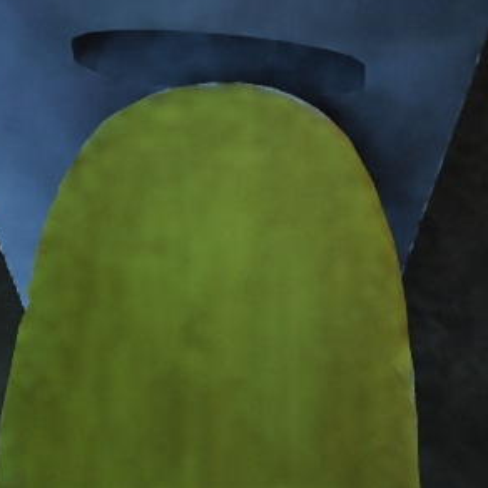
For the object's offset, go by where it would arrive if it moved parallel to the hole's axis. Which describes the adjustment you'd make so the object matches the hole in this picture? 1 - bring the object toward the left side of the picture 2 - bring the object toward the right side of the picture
1

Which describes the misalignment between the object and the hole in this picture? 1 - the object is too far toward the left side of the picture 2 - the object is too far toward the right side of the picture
2

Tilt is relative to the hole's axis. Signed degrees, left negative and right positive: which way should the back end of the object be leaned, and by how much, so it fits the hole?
-7.8°

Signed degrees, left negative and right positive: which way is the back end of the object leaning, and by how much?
+7.8°
